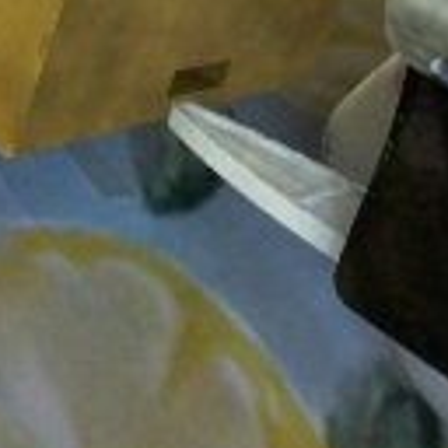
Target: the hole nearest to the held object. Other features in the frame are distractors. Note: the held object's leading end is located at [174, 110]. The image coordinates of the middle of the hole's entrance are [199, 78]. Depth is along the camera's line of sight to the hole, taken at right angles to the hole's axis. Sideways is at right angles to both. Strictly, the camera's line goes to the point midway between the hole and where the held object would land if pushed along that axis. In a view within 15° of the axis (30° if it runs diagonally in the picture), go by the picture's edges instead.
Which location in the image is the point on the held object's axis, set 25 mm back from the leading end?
[340, 216]
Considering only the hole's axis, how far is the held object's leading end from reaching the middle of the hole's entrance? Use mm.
1 mm
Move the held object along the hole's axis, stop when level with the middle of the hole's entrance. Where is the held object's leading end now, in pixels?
[171, 107]
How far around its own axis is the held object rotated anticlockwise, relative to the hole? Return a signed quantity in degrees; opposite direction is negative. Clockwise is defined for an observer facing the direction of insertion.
+1
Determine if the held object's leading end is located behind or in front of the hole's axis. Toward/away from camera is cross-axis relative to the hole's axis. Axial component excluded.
in front
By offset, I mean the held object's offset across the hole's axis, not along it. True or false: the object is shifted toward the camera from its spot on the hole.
True
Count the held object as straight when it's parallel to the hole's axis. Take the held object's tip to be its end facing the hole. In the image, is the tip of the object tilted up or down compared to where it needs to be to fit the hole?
down
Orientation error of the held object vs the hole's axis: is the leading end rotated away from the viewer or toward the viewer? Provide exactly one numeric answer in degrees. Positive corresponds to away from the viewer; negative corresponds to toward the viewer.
+7
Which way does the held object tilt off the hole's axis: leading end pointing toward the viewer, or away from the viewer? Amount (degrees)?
away, 7°
